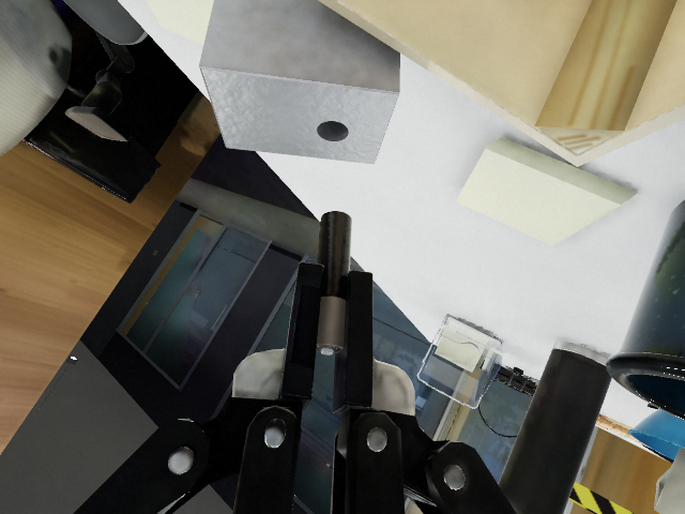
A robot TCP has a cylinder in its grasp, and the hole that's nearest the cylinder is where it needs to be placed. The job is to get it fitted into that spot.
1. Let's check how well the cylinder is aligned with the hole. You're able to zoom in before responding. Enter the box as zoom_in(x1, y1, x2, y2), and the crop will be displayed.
zoom_in(220, 110, 530, 420)
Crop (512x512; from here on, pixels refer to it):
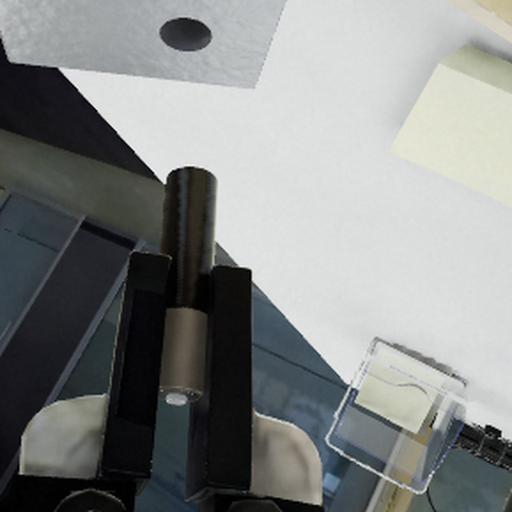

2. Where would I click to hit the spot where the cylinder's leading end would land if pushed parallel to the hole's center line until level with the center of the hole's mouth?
(201, 47)

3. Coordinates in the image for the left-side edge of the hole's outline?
(159, 33)

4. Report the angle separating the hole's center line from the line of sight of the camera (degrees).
53°

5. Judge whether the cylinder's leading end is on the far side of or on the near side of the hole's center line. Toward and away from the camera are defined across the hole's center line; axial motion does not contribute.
Far side

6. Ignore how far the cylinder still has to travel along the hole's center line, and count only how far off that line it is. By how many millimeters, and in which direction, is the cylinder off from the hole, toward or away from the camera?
3.6 mm away from the camera

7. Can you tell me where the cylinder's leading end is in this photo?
(192, 180)

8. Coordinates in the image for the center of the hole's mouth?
(185, 35)

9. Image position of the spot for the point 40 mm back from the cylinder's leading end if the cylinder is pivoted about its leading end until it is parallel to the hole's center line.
(178, 381)

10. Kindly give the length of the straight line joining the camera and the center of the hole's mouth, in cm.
13.5 cm

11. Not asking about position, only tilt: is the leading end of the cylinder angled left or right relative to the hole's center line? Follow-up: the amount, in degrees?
0°

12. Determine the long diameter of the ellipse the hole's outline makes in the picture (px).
53 px

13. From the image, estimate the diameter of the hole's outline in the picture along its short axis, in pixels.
33 px

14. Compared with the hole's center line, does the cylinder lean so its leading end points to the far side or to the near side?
Far side

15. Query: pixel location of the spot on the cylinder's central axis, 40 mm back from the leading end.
(178, 375)

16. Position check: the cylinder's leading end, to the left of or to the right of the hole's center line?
Right
